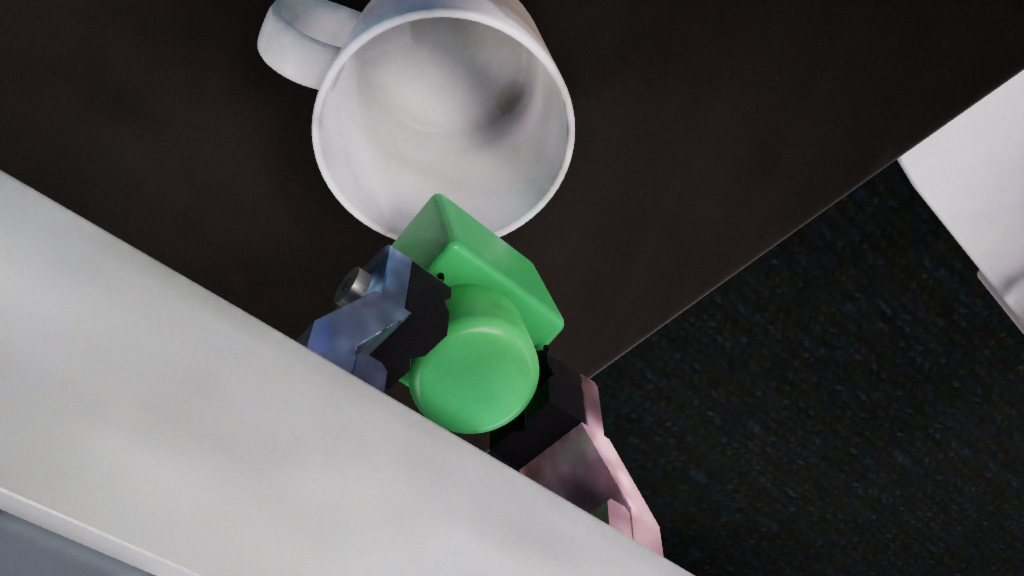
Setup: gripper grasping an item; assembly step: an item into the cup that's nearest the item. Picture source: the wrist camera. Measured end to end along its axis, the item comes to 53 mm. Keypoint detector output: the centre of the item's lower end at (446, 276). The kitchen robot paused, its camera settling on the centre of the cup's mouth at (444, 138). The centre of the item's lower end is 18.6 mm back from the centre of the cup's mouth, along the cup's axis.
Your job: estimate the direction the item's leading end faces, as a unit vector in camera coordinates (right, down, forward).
[-0.18, -0.39, 0.91]
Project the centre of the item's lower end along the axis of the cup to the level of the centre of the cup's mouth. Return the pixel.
(447, 234)
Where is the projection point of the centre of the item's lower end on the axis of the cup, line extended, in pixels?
(442, 176)
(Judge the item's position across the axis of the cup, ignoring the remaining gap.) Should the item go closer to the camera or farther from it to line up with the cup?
Closer
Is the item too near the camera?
No
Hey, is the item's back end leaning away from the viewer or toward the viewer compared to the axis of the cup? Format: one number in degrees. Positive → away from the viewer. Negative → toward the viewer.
-14
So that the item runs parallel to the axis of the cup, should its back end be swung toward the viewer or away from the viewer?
away
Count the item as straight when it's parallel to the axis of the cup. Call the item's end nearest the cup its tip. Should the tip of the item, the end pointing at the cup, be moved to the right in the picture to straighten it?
Yes
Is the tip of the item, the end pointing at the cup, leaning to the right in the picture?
No
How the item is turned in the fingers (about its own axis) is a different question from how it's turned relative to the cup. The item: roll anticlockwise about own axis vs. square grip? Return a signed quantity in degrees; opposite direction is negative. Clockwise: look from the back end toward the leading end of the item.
-1
